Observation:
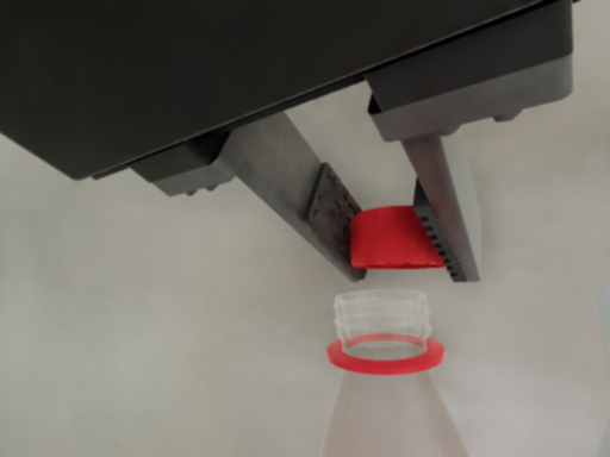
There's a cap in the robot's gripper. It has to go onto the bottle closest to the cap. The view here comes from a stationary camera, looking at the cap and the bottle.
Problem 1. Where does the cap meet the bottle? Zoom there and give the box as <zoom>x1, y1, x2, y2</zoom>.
<zoom>280, 150, 510, 380</zoom>
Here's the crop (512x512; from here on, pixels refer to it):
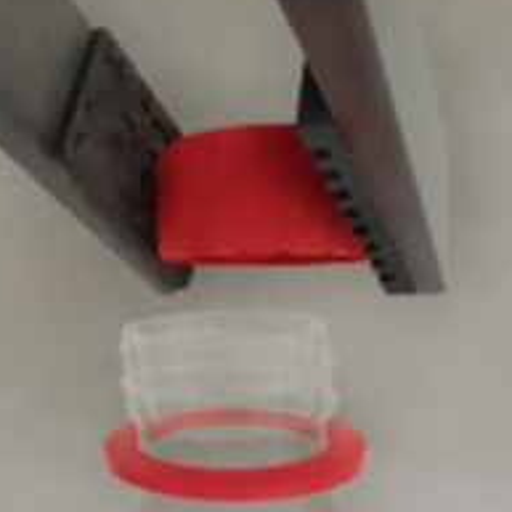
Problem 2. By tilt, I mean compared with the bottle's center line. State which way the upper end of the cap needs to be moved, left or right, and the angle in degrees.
Left, 3 degrees
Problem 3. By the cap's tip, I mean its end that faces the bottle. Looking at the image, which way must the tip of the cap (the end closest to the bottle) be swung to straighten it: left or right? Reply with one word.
right
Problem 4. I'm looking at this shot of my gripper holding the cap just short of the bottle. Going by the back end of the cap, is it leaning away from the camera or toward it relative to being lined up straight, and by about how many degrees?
Away from the camera, 9°
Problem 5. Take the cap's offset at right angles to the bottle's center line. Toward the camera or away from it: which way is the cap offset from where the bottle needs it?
Away
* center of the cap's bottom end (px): (268, 259)
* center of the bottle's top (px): (221, 325)
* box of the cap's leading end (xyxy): [158, 251, 385, 266]
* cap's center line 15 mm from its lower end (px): (264, 154)
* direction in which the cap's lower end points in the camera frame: [-0.01, 0.98, -0.17]
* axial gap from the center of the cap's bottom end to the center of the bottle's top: 6.9 mm
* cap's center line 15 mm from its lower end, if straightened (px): (259, 153)
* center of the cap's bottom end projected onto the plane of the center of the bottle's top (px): (272, 308)
